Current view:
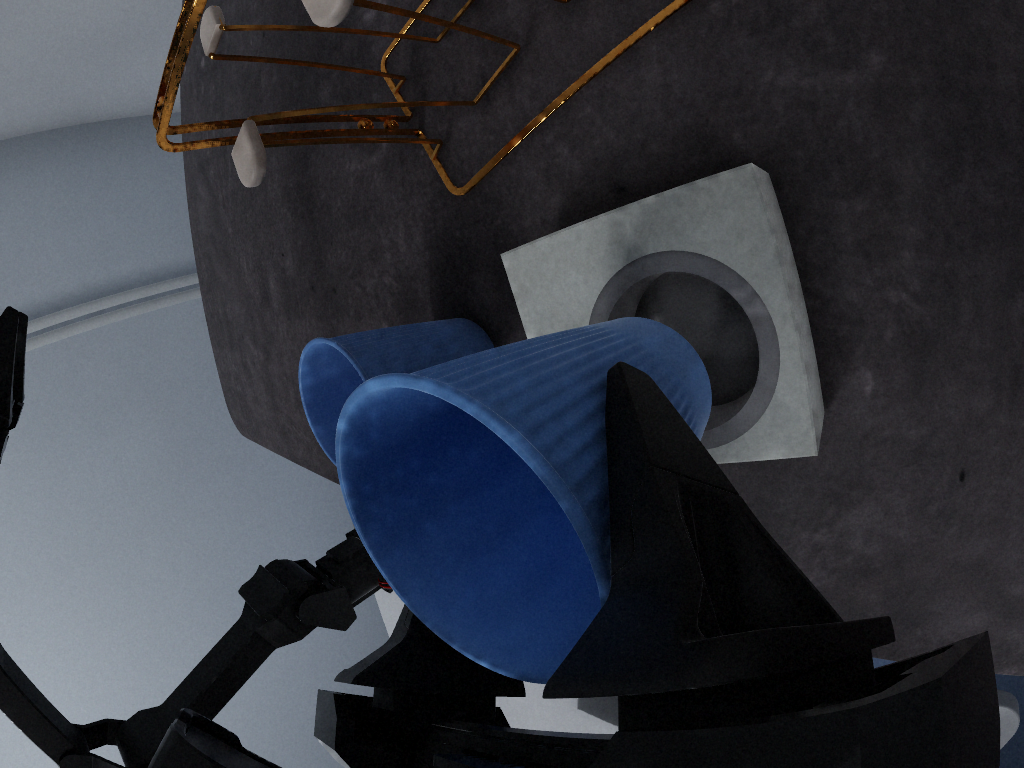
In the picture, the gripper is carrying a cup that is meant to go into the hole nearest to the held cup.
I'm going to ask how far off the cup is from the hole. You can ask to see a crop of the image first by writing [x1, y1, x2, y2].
[310, 150, 880, 720]
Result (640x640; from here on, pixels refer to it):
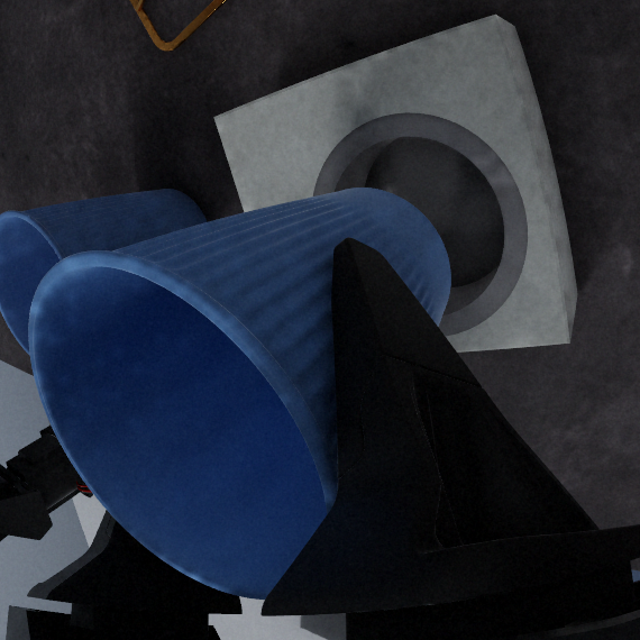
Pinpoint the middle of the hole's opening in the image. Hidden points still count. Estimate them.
[412, 230]
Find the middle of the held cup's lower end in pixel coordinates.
[371, 268]
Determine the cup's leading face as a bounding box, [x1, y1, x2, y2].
[299, 187, 451, 343]
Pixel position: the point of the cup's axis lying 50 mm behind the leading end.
[299, 331]
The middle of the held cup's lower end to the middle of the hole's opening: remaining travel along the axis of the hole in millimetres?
17.2 mm
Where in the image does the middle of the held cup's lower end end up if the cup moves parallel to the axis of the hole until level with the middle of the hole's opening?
[389, 254]
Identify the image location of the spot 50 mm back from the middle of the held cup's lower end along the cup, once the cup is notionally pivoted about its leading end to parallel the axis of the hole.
[299, 326]
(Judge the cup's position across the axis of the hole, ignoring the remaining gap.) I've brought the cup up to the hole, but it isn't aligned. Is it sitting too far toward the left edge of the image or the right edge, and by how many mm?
The left edge, 7.9 mm
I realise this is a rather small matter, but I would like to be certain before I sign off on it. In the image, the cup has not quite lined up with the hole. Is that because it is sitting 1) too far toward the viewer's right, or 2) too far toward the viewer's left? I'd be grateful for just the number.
2
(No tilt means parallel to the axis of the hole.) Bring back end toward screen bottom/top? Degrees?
Toward screen top, 1.6°
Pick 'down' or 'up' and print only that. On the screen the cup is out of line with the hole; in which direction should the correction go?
up
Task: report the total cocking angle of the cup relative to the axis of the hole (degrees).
1.6°
